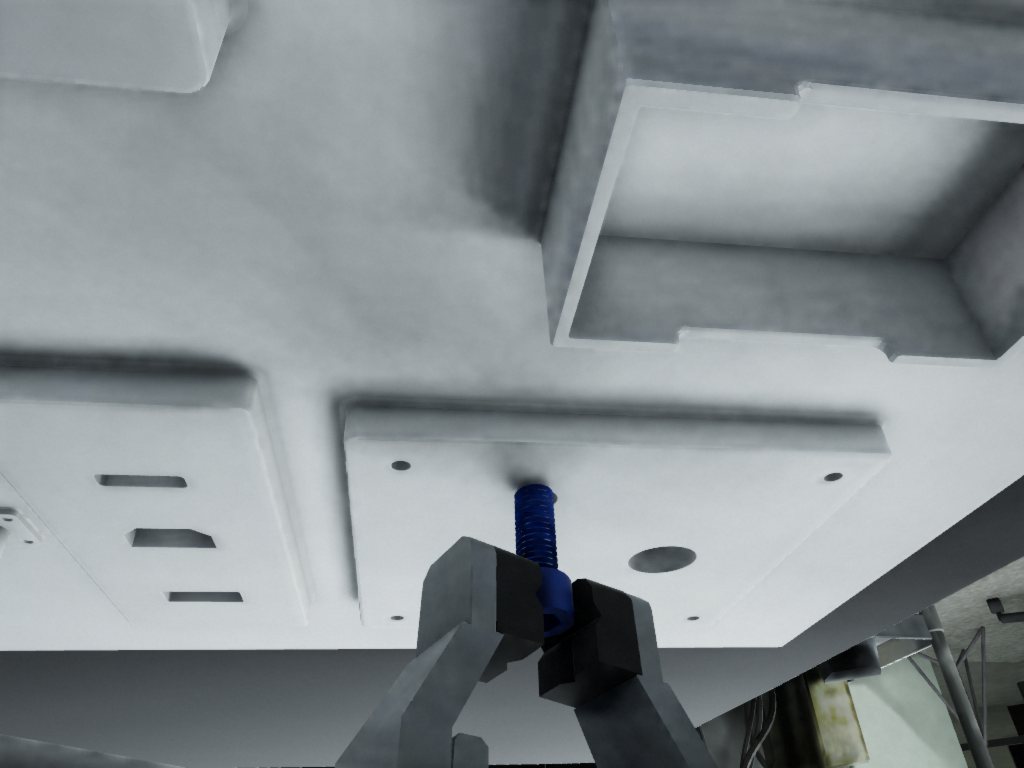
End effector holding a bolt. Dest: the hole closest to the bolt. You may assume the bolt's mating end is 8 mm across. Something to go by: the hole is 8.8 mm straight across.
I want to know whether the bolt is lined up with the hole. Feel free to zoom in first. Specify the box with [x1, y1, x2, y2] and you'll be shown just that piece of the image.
[400, 380, 660, 640]
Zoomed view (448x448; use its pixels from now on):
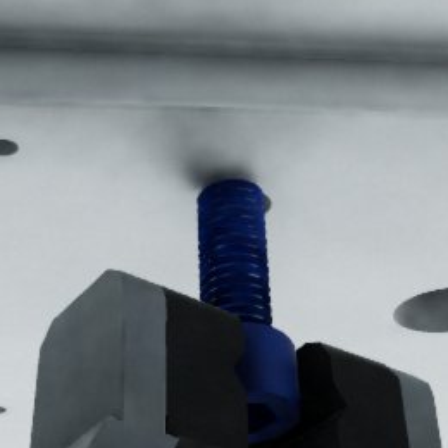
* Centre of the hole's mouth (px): (235, 206)
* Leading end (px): (230, 197)
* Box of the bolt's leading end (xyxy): [196, 177, 263, 216]
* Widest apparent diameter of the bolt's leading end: 67 px
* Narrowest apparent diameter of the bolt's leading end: 39 px
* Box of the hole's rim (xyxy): [199, 190, 270, 222]
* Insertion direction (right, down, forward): [-0.04, -0.81, 0.58]
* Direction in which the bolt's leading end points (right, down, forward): [-0.02, -0.72, 0.69]
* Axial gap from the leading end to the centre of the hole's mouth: 1.5 mm
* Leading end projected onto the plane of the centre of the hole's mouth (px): (229, 186)

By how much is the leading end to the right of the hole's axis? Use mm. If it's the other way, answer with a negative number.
-0.5

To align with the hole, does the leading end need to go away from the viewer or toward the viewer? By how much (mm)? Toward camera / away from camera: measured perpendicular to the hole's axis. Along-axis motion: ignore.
5.6 mm away

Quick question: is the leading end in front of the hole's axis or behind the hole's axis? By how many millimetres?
5.6 mm in front

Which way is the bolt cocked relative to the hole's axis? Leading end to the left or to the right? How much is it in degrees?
1 degree right

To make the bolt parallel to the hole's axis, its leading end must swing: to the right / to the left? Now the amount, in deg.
1 degree left

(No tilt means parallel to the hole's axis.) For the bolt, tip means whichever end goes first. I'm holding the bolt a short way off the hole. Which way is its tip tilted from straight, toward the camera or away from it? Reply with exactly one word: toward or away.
away
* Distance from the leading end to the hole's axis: 5.6 mm
